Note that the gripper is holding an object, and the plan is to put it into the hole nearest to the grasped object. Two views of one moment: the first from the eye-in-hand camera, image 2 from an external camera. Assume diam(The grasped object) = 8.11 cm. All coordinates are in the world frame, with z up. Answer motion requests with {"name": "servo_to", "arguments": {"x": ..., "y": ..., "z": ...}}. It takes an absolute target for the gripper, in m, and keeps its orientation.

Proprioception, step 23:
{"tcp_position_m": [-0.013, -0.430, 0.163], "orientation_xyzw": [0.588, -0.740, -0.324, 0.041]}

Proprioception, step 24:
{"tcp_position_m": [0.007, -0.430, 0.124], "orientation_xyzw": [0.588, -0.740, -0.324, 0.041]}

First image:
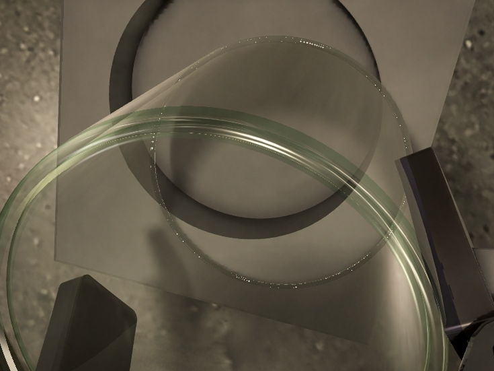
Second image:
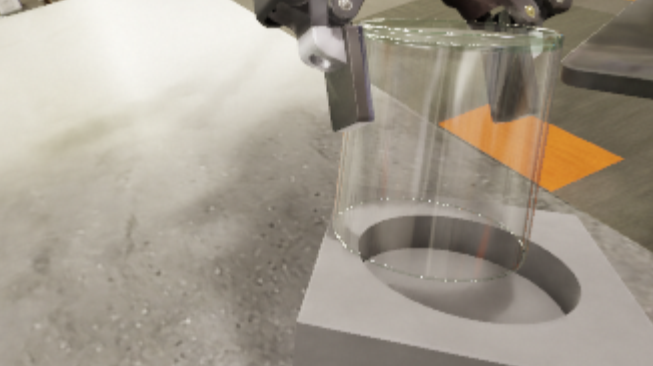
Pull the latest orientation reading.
[0.588, -0.740, -0.324, 0.041]

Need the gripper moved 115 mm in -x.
{"name": "servo_to", "arguments": {"x": -0.108, "y": -0.430, "z": 0.124}}
